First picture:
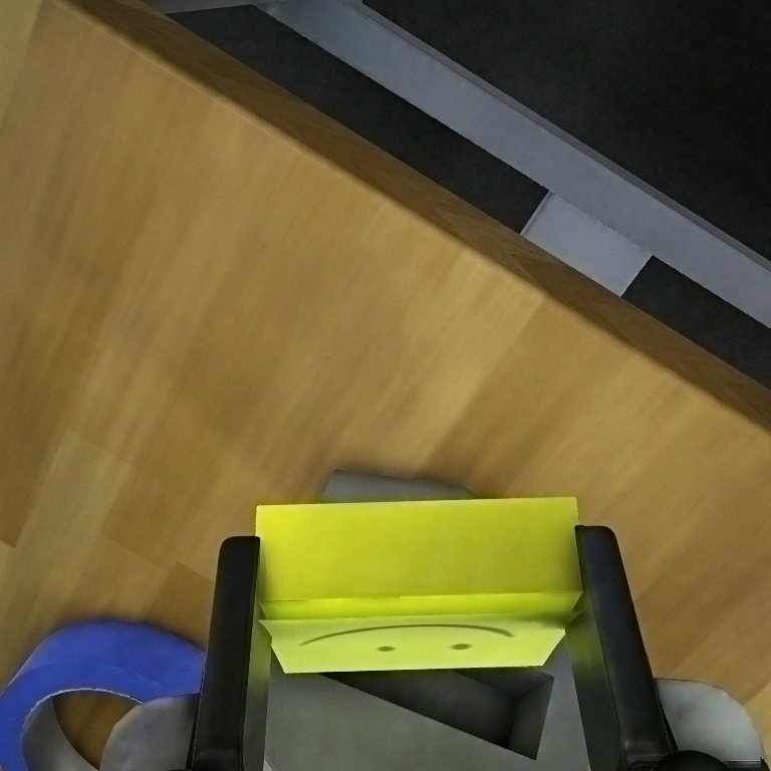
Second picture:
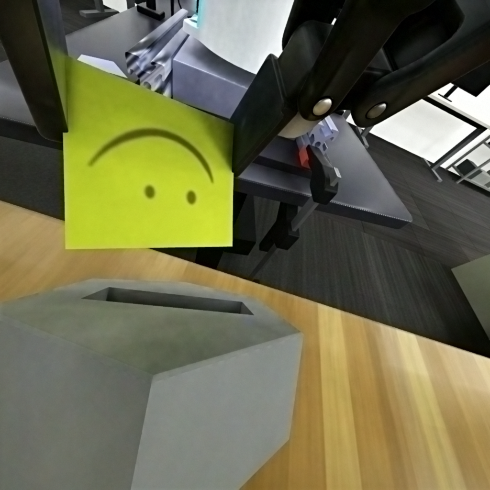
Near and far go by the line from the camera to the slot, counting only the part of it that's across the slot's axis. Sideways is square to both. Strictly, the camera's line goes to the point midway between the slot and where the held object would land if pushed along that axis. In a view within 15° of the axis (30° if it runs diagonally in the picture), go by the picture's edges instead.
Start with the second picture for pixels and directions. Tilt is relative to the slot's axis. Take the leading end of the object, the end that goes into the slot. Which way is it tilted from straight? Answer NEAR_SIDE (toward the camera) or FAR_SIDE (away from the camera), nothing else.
FAR_SIDE

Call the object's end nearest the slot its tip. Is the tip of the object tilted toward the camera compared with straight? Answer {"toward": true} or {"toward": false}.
{"toward": false}

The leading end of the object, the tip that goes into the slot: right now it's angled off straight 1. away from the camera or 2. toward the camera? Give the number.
1

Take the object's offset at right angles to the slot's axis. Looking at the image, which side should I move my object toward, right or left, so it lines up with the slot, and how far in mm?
Right, 9.3 mm

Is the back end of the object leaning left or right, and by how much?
Left, 11°

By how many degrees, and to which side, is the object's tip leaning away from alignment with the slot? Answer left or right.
11 degrees, right

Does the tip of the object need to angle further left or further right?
Further left
